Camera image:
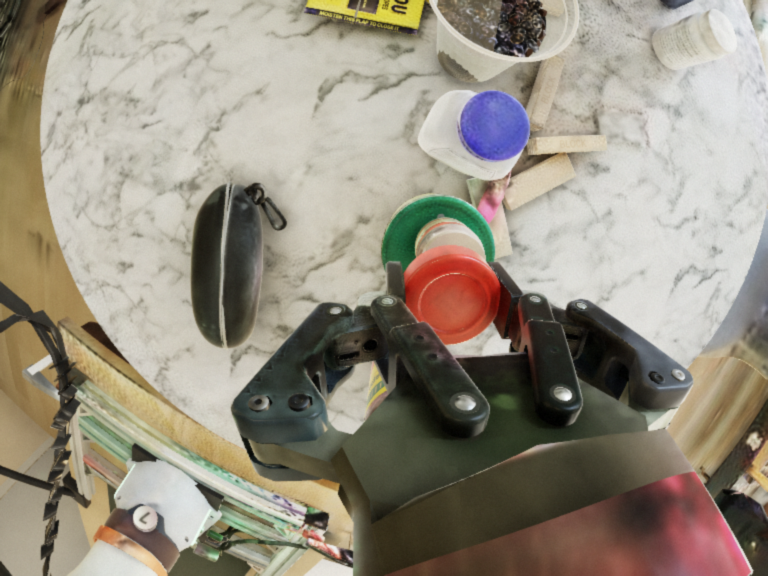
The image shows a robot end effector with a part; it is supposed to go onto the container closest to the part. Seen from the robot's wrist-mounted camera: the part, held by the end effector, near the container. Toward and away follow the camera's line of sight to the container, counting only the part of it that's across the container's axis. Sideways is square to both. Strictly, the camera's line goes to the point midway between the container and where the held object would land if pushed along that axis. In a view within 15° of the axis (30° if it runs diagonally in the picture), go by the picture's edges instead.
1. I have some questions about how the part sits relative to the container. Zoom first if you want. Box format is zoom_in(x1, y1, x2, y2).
zoom_in(350, 200, 520, 370)
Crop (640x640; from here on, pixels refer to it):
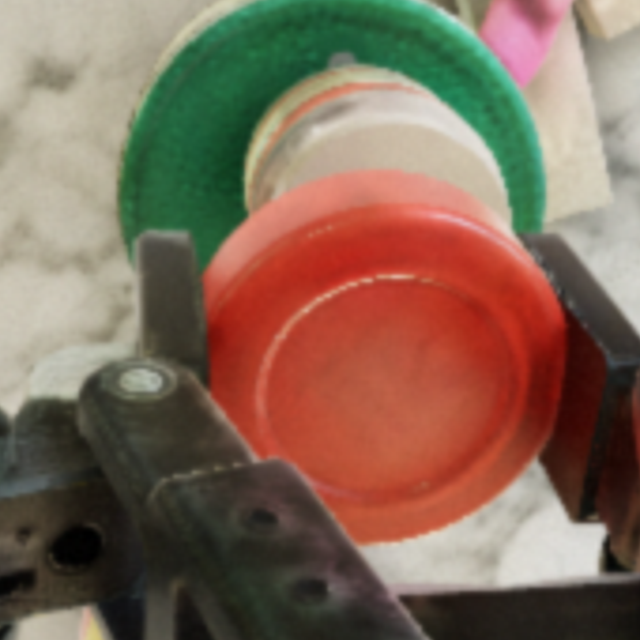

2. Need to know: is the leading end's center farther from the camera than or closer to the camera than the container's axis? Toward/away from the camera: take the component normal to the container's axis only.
closer

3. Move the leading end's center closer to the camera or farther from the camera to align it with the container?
farther

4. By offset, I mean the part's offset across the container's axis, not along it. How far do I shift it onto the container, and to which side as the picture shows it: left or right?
9.4 mm to the right

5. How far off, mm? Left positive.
9.4 mm

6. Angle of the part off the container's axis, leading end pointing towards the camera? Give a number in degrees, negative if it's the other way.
+9

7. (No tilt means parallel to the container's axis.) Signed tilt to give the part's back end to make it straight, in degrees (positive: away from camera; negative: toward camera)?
-9°
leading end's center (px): (366, 338)
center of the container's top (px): (394, 243)
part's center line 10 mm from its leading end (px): (381, 378)
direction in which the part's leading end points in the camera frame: [-0.01, -0.45, 0.89]
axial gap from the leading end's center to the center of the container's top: 53.9 mm
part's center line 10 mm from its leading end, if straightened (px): (377, 366)
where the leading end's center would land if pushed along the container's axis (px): (322, 232)
